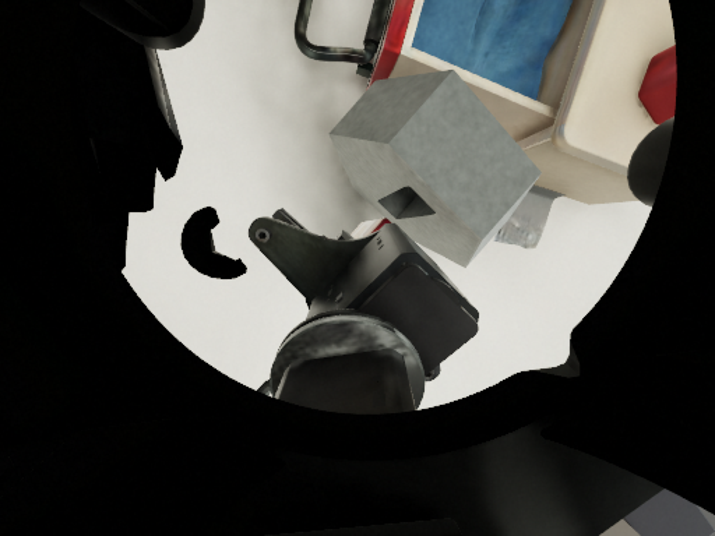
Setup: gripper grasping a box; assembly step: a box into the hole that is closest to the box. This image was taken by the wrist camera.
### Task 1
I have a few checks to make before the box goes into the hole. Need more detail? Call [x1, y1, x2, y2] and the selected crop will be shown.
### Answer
[310, 140, 450, 280]
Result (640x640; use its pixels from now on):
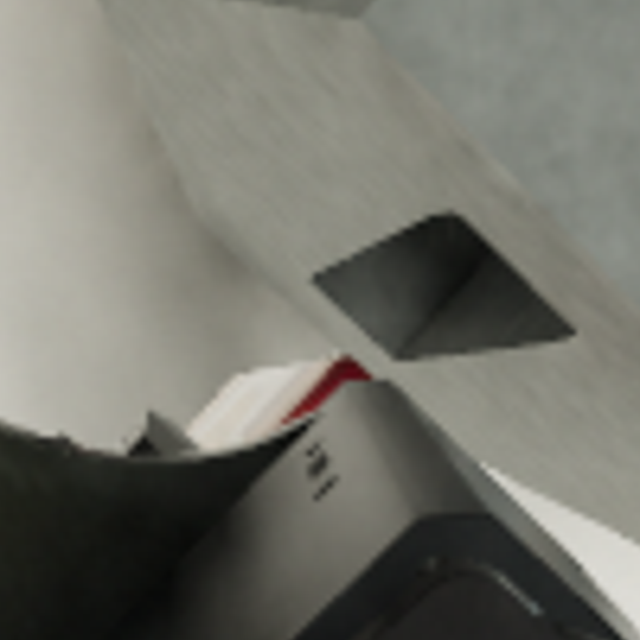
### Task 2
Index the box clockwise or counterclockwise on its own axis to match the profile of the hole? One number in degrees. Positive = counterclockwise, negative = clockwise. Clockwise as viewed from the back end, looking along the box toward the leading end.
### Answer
1
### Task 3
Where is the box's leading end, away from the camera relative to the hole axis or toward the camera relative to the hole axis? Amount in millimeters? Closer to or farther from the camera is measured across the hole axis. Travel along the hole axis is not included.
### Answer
Can't tell exactly from this view: somewhere between 3.0 mm toward and 12.0 mm away. I'd look again from closer, or from another side.
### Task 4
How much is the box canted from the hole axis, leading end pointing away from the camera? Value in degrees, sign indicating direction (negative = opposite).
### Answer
1
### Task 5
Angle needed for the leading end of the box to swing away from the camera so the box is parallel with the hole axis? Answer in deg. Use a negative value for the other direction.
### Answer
-1
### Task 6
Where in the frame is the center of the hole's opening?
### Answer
(418, 302)
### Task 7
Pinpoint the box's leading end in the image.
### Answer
(324, 399)
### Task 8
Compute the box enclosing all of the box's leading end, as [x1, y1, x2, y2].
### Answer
[240, 348, 445, 441]
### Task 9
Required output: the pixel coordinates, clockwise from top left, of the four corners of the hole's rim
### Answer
(306, 278), (450, 204), (585, 338), (397, 365)
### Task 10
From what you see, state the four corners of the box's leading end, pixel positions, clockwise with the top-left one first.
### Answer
(240, 370), (348, 348), (445, 441), (308, 433)
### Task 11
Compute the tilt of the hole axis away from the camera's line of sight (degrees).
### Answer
75°
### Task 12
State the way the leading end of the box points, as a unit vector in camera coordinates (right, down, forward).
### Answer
[0.67, -0.75, 0.01]
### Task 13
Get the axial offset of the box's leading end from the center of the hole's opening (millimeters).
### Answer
19.3 mm
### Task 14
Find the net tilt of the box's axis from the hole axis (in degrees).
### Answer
1°
